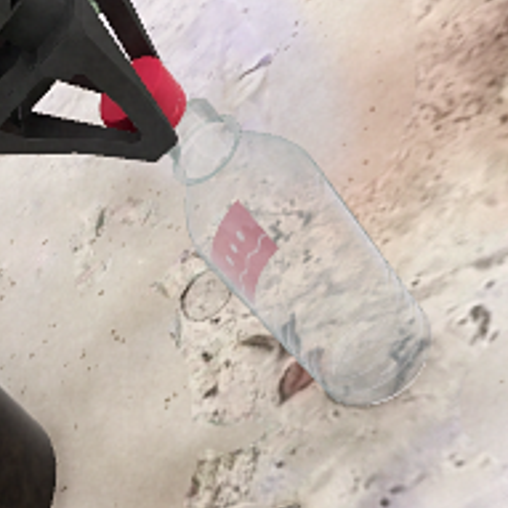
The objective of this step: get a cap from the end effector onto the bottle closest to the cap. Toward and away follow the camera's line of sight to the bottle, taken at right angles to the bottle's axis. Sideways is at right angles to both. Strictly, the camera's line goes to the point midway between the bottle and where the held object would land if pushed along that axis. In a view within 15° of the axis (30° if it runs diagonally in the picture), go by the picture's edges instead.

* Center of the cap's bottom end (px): (153, 119)
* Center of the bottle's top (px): (184, 124)
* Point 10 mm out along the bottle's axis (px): (171, 107)
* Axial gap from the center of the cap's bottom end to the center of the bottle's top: 8.8 mm
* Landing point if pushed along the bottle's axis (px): (165, 133)
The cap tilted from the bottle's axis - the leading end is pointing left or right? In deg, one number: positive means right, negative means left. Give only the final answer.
-1
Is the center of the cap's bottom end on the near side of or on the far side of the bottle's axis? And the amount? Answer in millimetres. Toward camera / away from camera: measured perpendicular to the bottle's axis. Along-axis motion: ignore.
Far side, 5.1 mm
